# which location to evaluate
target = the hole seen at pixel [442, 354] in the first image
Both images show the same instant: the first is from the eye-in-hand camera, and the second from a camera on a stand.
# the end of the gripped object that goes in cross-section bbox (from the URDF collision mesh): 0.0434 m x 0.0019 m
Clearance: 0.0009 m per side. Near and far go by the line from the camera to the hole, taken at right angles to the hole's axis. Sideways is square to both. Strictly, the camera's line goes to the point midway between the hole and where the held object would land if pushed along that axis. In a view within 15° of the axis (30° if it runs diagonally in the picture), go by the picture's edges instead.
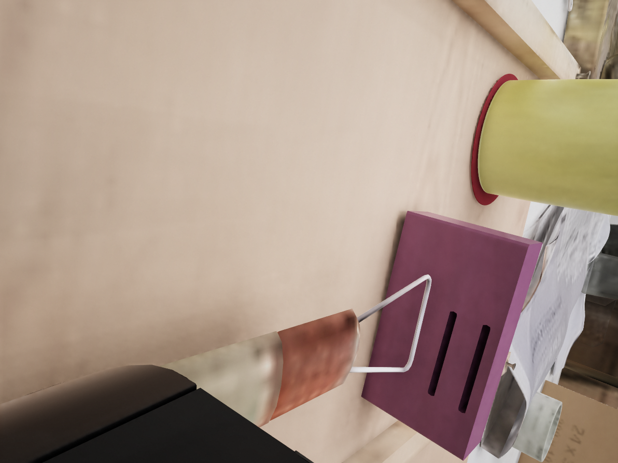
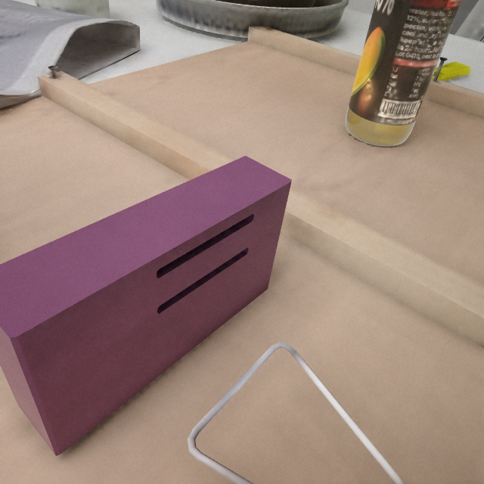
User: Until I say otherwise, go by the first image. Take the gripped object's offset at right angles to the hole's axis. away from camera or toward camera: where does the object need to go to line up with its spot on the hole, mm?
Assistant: away from camera, 16.7 mm
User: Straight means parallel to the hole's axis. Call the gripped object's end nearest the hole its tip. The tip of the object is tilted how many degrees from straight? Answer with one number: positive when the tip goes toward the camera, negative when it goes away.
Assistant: +2.9°
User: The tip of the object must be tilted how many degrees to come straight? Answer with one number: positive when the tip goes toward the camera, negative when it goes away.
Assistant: -2.9°
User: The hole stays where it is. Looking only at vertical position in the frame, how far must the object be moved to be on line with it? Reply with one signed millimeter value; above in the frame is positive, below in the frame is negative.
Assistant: -16.3 mm
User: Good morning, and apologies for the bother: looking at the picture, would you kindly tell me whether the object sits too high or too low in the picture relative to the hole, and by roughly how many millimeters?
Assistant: Too high, by 16.3 mm
